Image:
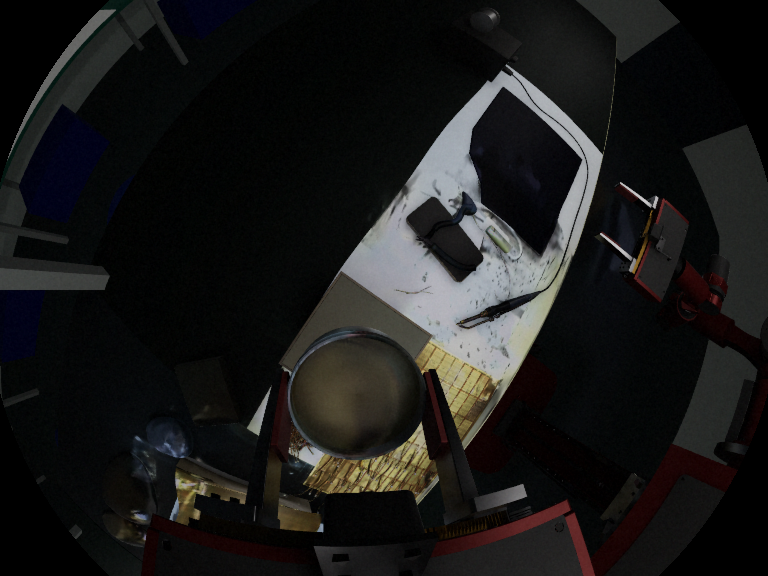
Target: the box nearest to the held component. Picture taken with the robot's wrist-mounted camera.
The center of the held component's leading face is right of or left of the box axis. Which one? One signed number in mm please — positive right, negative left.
-8.3
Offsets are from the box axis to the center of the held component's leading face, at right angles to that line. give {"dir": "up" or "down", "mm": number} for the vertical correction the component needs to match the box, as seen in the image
{"dir": "down", "mm": 16.5}
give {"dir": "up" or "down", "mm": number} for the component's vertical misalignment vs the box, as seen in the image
{"dir": "up", "mm": 16.5}
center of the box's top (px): (356, 350)
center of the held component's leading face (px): (355, 384)
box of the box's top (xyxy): [277, 270, 433, 421]
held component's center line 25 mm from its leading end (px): (357, 400)
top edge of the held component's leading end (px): (354, 325)
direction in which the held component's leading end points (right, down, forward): [-0.13, 0.00, 0.99]
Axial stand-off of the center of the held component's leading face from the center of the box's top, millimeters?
Unclear when looking along the axis: roughly 155 to 189 mm. A side view would help.
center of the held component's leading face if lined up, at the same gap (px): (369, 408)
